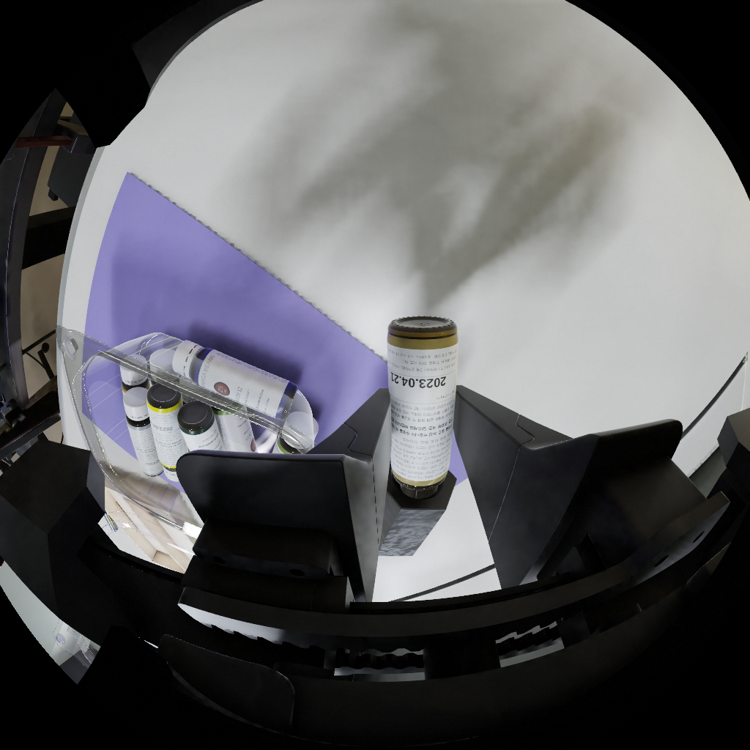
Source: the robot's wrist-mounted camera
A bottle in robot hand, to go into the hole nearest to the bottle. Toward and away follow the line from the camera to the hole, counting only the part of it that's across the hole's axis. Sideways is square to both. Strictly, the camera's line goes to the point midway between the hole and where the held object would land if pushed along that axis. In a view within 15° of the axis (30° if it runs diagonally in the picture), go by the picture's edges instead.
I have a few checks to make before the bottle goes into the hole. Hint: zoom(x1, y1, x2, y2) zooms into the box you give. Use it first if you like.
zoom(280, 280, 590, 590)
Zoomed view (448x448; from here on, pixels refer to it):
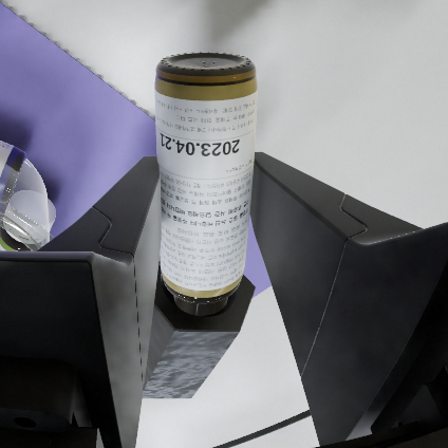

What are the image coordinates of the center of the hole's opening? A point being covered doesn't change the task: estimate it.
[199, 284]

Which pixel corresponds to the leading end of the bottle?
[201, 296]

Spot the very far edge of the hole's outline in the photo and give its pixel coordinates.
[210, 260]

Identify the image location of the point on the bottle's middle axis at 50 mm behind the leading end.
[205, 141]

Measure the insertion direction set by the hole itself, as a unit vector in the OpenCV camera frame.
[-0.20, 0.84, 0.50]

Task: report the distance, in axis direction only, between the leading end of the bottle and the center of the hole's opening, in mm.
5 mm

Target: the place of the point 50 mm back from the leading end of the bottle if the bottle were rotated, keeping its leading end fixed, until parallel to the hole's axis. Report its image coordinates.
[264, 161]

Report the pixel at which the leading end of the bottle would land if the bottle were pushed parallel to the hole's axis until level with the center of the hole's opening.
[196, 306]

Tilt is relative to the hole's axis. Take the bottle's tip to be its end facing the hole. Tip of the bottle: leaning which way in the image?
Right

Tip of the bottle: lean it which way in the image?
Left

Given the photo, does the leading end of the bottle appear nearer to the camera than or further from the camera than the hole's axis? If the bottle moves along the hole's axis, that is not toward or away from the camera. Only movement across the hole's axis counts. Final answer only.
nearer

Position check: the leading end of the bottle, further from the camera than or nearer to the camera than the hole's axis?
nearer

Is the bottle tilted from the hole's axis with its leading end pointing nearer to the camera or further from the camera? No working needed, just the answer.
nearer

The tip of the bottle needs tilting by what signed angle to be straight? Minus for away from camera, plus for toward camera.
-2°
